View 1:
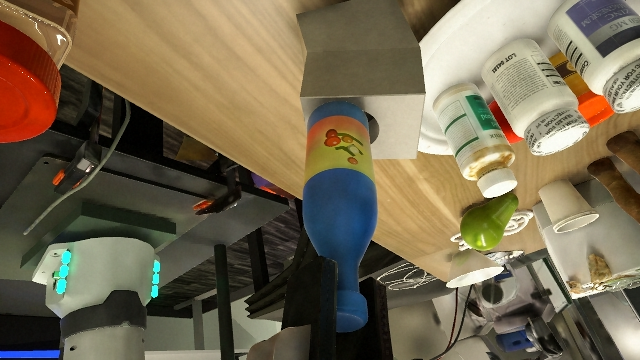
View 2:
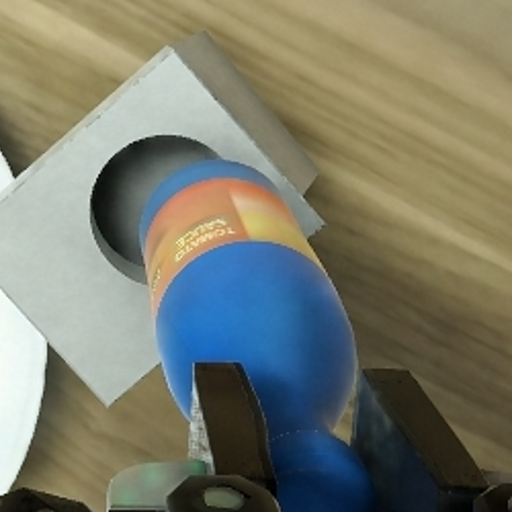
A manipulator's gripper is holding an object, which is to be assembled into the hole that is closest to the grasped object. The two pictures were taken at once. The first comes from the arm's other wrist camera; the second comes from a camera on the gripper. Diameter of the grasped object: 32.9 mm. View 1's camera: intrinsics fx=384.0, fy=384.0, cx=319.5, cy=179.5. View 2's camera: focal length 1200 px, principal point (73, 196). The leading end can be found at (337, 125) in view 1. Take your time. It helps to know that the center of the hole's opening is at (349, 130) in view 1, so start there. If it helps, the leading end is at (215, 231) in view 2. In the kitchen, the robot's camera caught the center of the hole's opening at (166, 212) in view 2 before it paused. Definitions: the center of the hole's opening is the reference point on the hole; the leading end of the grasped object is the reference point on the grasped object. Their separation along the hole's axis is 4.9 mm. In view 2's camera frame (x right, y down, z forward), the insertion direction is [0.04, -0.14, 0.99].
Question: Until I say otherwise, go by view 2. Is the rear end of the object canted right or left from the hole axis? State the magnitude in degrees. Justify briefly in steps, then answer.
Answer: Leading end at (215, 231)
50 mm back along its center line: (248, 327)
If it were straight, that would be at (238, 280)
The difference has a component of 12.0 px right
At about 5.78 px/mm, that's 12.0 / 5.78 = 2.1 mm
Its rear end leans asin(2.1 / 50) = 2° that way, so its leading end points left
Answer: 2 deg right

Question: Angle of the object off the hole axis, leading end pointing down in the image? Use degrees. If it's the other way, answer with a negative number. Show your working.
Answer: Leading end at (215, 231)
50 mm back along its center line: (248, 327)
If it were straight, that would be at (238, 280)
The difference has a component of 47.4 px down in the image
At about 5.62 px/mm, that's 47.4 / 5.62 = 8.4 mm
Its rear end leans asin(8.4 / 50) = 10° that way, so its leading end points up in the image
Answer: -10

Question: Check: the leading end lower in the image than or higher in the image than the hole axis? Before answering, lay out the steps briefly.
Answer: Leading end at (215, 231), hole at (166, 212)
Gap along the axis ≈ 4.9 mm
Pushed straight in, it lands at (213, 227)
Its miss has a component of 14.8 px down in the image
Scale that way ≈ 4.52 px/mm
Offset = 14.8 / 4.52 = 3.3 mm
Answer: Lower

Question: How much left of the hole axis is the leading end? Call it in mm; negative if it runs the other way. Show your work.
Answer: Leading end at (215, 231), hole at (166, 212)
Gap along the axis ≈ 4.9 mm
Pushed straight in, it lands at (213, 227)
Its miss has a component of 46.7 px right
Scale that way ≈ 4.59 px/mm
Offset = 46.7 / 4.59 = 10.2 mm
Answer: -10.2
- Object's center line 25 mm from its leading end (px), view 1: (338, 156)
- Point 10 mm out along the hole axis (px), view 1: (348, 144)
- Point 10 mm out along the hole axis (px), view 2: (168, 219)
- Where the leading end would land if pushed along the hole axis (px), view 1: (338, 118)

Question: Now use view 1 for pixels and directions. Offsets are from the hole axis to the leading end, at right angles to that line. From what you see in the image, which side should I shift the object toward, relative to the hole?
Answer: The right

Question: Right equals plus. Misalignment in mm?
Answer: -6.4 mm
